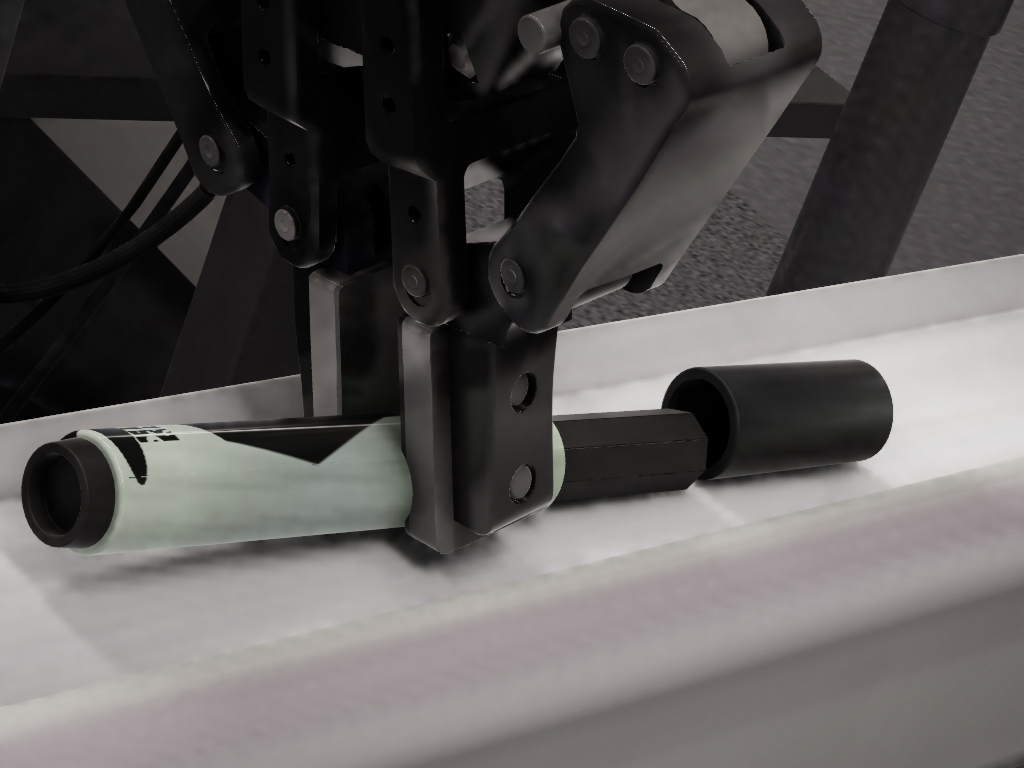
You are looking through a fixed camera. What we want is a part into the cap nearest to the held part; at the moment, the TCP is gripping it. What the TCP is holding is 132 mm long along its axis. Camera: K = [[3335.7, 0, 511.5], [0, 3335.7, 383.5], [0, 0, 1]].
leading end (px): (677, 449)
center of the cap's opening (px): (697, 423)
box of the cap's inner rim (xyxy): [666, 378, 730, 469]
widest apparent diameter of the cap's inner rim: 92 px
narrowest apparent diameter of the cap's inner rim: 64 px
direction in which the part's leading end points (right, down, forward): [0.68, -0.03, 0.73]
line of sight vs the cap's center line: 46 deg
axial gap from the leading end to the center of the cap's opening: 4 mm
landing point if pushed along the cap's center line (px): (695, 447)
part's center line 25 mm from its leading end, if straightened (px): (564, 459)

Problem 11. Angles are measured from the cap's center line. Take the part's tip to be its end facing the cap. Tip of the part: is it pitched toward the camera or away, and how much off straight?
Away, 6°

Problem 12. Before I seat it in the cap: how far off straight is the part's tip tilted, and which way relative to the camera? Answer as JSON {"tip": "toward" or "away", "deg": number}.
{"tip": "away", "deg": 6}

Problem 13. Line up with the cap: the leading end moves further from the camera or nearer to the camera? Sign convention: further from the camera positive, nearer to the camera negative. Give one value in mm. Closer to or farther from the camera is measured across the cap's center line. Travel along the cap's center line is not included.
-1

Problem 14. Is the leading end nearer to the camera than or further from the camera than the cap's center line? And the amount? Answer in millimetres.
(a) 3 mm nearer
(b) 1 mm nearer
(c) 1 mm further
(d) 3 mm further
c

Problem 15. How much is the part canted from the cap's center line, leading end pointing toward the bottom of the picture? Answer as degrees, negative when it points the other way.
1
